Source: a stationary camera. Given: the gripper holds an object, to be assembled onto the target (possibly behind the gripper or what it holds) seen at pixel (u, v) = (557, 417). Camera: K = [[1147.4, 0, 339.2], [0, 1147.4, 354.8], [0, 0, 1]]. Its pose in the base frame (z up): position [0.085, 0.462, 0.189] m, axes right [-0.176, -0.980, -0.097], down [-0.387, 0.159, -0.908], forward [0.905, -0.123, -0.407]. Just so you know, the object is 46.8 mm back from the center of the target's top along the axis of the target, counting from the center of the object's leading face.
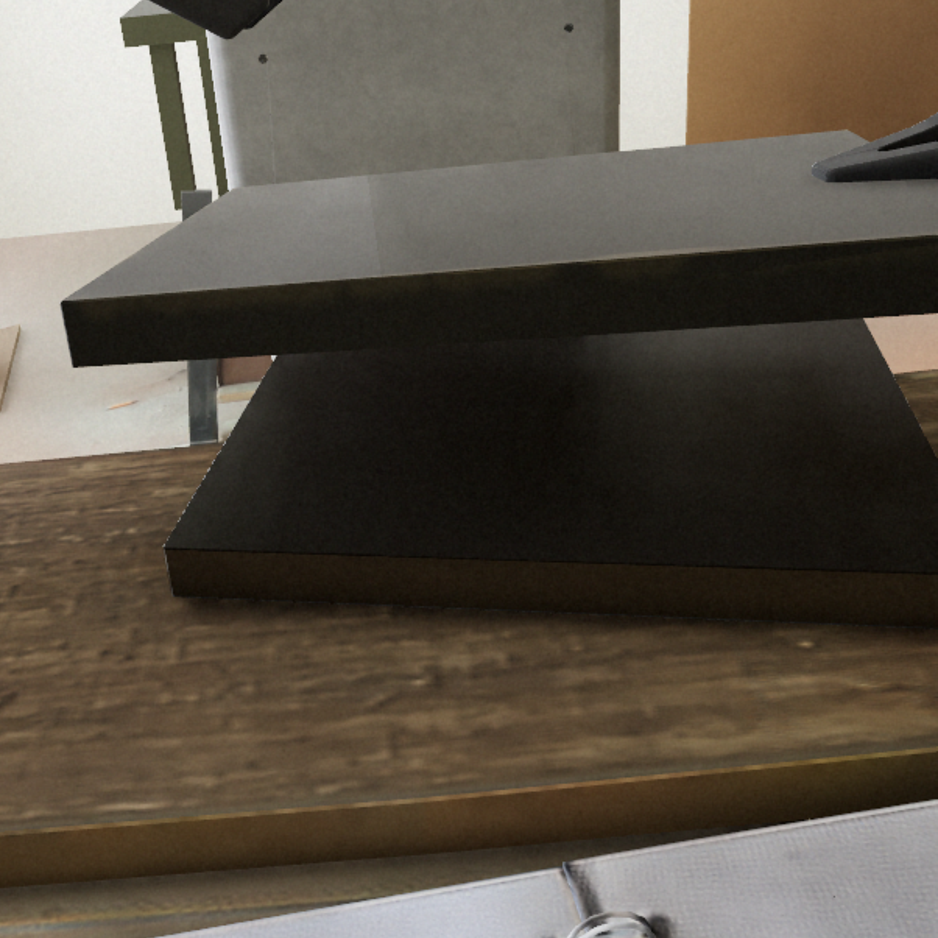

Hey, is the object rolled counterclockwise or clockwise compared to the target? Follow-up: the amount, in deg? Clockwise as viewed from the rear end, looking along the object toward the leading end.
counterclockwise, 2 degrees
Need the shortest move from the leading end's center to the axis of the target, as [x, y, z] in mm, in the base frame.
[-7.3, -7.1, 0.0]
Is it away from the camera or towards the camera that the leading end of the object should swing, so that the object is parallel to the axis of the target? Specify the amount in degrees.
away, 7 degrees
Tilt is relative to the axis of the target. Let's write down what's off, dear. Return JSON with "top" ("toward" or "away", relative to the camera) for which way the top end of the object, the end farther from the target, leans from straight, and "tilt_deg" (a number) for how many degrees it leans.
{"top": "away", "tilt_deg": 7}
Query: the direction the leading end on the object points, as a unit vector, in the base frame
[-0.12, 0.00, -0.99]
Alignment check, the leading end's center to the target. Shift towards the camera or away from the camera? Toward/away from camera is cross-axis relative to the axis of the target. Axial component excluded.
towards
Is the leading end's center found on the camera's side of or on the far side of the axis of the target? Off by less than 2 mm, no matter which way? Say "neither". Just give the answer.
far side
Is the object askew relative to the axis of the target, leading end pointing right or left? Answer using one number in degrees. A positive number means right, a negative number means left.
2
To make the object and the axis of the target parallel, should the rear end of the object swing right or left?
right
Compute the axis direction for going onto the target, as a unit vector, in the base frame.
[0.00, 0.00, -1.00]
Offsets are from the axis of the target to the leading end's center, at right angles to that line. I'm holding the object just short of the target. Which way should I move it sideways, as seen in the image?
Right.
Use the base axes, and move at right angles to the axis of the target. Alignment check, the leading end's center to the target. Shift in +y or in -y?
-y
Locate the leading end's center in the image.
[520, 259]
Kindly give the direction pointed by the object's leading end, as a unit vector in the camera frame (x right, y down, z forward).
[0.12, 0.95, 0.29]
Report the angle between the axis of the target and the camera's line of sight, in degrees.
62 degrees
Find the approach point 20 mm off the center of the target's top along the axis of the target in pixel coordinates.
[555, 353]
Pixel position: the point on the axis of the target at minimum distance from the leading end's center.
[553, 263]
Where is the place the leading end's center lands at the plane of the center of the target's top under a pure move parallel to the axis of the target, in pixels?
[525, 410]
